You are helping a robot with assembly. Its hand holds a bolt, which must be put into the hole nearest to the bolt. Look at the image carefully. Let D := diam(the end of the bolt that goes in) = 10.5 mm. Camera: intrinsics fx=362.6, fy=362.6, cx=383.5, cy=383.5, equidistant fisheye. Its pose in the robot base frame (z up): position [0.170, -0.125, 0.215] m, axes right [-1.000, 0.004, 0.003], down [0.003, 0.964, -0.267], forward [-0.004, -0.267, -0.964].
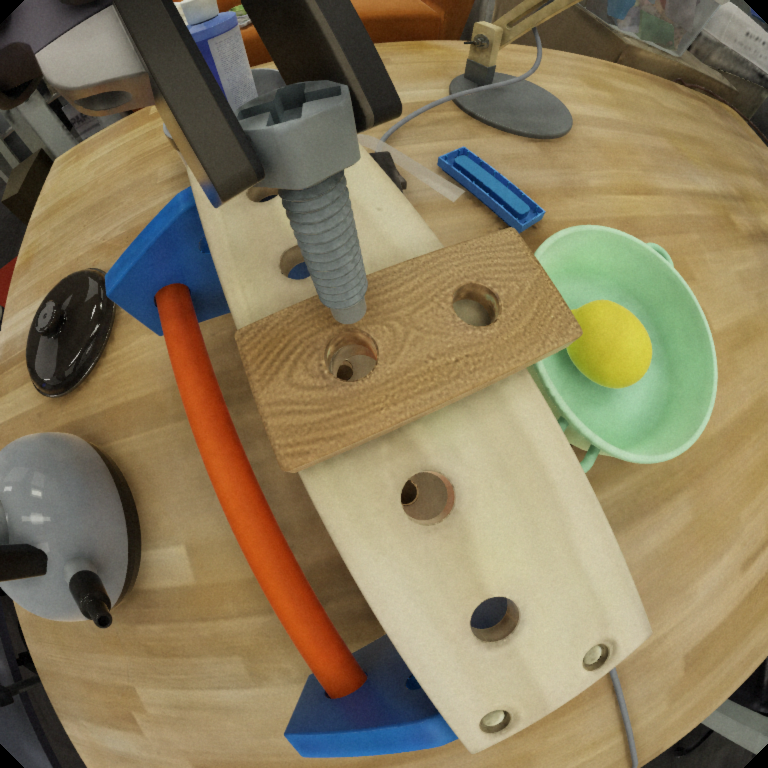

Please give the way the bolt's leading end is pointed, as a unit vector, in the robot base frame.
[-0.10, 0.14, -0.98]

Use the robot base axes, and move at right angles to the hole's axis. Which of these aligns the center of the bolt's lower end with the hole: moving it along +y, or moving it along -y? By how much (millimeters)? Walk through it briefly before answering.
Move right ≈ -2.0 mm, along [-0.98, -0.22, 0.00]
Move to the far side ≈ -8.6 mm, along [0.22, -0.98, 0.00]
y: -2.0 × -0.22 + -8.6 × -0.98 = 8.9 mm
Answer: +y, 8.9 mm

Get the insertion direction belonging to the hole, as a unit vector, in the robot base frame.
[0.00, 0.00, -1.00]

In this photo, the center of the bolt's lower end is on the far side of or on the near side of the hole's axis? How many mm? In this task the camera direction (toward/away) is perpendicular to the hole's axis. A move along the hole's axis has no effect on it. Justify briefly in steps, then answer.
Leading end at (349, 310), hole at (350, 354)
Gap along the axis ≈ 6.3 mm
Pushed straight in, it lands at (351, 322)
Its miss has a component of 31.4 px to the far side
Scale that way ≈ 3.65 px/mm
Offset = 31.4 / 3.65 = 8.6 mm
Answer: Far side, 8.6 mm

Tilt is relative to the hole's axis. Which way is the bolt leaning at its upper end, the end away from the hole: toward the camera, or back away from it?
Back away from it

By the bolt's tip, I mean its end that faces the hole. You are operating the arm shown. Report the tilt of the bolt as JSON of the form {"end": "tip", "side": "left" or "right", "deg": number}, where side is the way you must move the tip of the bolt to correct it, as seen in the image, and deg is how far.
{"end": "tip", "side": "left", "deg": 4}

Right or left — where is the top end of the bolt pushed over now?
It is pushed over to the left.

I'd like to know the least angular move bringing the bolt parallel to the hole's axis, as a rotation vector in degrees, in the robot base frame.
[-8, -6, 0]

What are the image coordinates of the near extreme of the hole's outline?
(355, 379)

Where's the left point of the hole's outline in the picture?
(324, 360)

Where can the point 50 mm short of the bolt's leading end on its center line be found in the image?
(291, 114)

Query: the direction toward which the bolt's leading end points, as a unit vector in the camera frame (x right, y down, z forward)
[0.09, 0.40, 0.91]

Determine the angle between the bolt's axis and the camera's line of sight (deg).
37°

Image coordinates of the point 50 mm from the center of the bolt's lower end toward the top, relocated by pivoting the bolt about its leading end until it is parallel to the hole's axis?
(318, 134)

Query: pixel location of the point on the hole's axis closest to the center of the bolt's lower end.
(348, 344)
